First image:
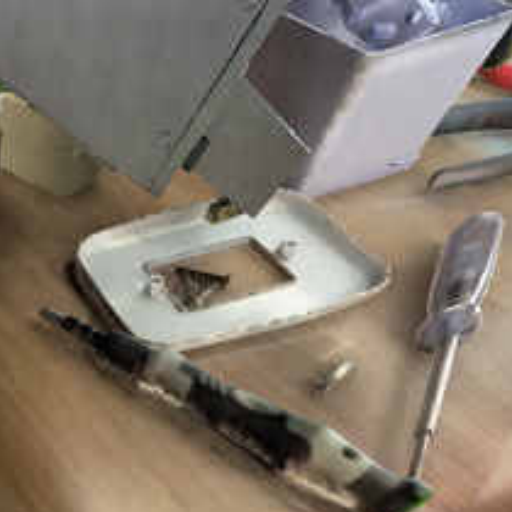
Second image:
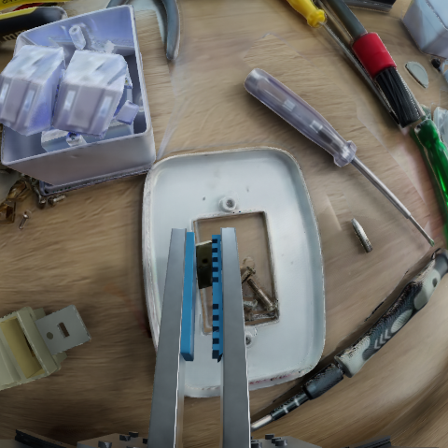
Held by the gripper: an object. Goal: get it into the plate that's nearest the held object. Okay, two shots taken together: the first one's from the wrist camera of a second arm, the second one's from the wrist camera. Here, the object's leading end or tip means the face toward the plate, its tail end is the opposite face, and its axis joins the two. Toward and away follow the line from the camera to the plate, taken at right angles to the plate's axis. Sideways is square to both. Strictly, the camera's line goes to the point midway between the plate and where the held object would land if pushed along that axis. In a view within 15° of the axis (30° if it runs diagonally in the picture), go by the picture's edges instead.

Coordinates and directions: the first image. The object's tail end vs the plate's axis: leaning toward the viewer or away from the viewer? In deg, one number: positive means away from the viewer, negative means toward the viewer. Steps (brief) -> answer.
If it were straight, the object would be seen about 67° from end-on
It's seen about 62° from end-on
Its tail end leans 67 - 62 = 5° toward the viewer, so its leading end points away from the viewer
Answer: -5
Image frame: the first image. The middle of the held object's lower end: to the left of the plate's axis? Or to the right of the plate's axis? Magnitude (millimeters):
Left, 8.3 mm
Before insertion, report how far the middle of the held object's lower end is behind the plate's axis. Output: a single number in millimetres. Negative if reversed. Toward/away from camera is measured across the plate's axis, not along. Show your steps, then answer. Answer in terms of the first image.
The first image: leading end at [230, 214], plate at [225, 261]
The second image: leading end at [204, 263], plate at [239, 272]
Let g be the gap along the axis, d the offset away from the first image's camera, and s the offset to the right in the first image
s ≈ -8.3 mm
In the first image it looks 15.4 mm out along the axis: 0.9 g + 0.43 d + 0.01 s = 15.4
In the second image it looks -16.4 mm out along the axis: 0.21 g - 0.84 d + 0.5 s = -16.4
Solving: g = 9.1 mm, d = 16.9 mm
Answer: 16.9
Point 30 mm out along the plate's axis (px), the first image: [272, 175]
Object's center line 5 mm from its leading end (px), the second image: [205, 265]
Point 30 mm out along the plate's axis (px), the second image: [255, 274]
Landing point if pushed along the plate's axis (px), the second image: [202, 263]
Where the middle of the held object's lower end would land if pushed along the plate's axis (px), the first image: [218, 237]
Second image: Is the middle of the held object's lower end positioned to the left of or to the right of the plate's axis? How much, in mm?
Left, 18.1 mm
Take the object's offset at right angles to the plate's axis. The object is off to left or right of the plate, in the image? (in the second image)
Left
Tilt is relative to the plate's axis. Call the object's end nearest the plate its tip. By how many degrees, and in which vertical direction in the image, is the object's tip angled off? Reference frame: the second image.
9° up
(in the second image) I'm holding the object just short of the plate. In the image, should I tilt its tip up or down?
Down
